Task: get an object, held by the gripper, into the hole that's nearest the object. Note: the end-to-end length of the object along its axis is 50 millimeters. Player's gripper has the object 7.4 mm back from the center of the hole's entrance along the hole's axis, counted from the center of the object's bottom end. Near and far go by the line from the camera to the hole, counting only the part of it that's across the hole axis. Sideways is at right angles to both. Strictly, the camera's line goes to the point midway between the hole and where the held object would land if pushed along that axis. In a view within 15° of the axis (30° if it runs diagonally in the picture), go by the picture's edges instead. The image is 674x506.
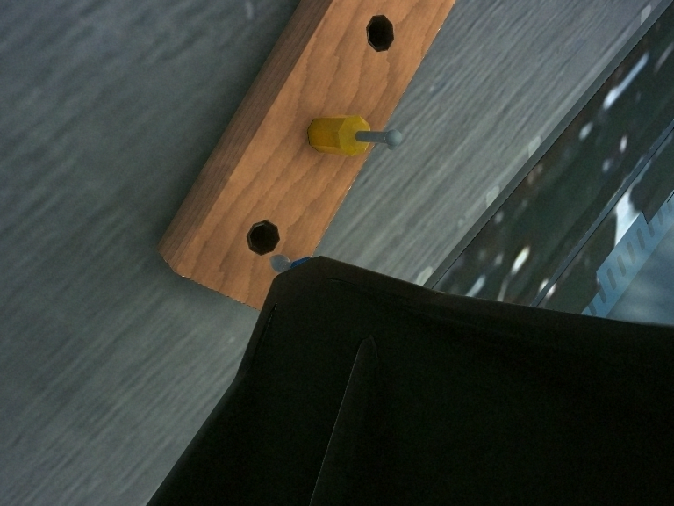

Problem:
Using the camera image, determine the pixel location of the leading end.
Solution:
(272, 258)
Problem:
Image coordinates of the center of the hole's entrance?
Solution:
(263, 237)
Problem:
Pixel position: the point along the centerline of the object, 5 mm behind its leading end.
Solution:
(280, 263)
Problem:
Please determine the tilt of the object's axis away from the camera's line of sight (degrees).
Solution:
28°
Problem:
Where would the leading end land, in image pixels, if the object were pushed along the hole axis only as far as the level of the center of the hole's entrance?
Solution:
(261, 251)
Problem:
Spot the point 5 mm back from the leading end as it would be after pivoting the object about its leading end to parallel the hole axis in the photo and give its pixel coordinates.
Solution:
(280, 263)
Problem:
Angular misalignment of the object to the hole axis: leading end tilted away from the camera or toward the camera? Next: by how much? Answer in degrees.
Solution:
Toward, 1°
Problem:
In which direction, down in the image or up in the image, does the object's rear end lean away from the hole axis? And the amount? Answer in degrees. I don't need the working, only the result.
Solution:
Up, 1°
